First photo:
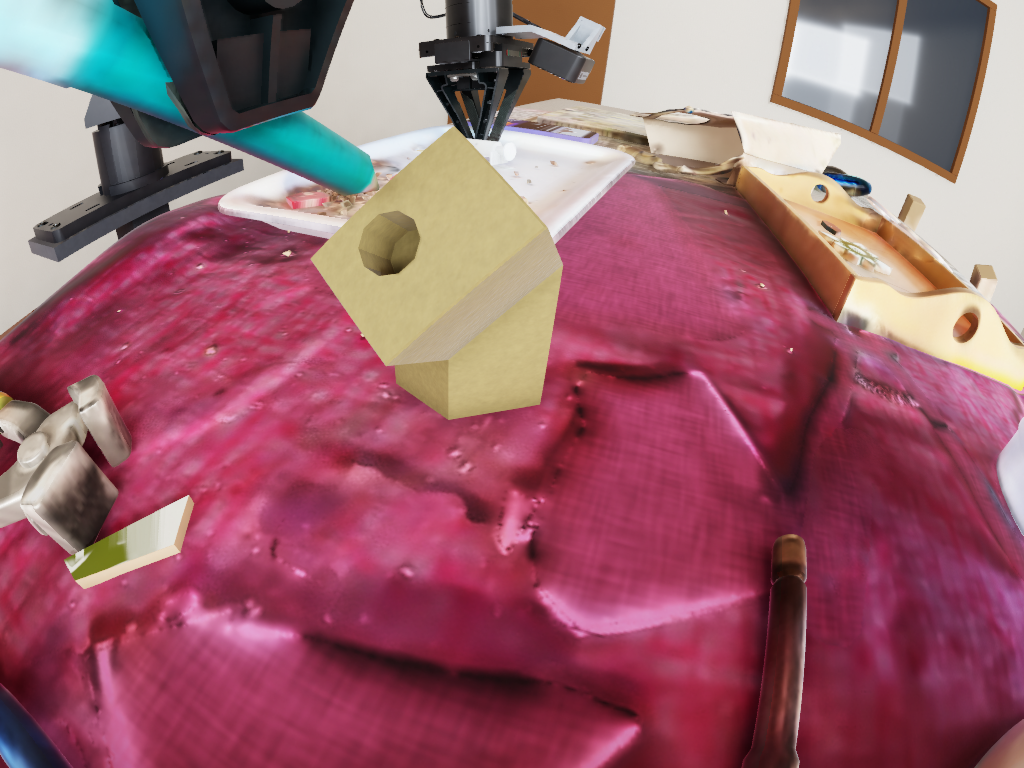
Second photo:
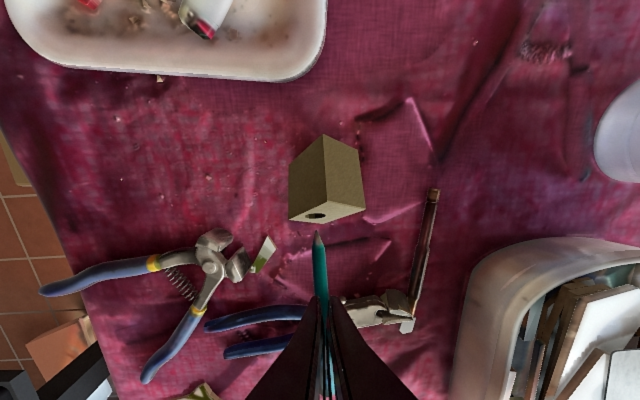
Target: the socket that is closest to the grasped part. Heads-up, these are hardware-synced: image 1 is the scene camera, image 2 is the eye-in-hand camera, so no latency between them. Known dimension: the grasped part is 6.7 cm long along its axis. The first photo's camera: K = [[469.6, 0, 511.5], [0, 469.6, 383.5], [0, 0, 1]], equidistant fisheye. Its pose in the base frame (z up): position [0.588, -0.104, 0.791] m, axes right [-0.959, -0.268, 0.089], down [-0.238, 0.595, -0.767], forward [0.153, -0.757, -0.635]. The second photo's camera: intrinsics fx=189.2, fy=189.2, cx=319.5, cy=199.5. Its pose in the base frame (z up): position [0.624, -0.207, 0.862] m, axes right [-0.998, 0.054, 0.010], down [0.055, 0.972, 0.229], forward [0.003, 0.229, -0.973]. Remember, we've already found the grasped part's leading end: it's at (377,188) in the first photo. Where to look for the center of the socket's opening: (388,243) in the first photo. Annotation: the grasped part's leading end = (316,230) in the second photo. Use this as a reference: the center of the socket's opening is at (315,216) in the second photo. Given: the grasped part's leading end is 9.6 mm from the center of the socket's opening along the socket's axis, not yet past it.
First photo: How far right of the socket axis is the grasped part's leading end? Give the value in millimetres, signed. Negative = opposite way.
2.1

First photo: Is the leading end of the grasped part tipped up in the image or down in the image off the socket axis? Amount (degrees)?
3° up

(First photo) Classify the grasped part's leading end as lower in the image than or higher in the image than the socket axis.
Higher

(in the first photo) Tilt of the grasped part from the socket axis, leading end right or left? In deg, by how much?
1° left
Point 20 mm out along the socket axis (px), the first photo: (330,216)
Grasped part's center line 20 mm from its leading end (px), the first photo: (310,151)
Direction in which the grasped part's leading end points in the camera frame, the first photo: [0.17, -0.14, 0.98]
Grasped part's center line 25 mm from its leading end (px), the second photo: (319,282)
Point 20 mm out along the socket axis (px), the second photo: (316,252)
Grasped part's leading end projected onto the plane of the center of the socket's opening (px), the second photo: (315,212)
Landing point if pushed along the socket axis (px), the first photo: (400,203)

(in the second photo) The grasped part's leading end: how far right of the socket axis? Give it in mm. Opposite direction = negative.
0.2
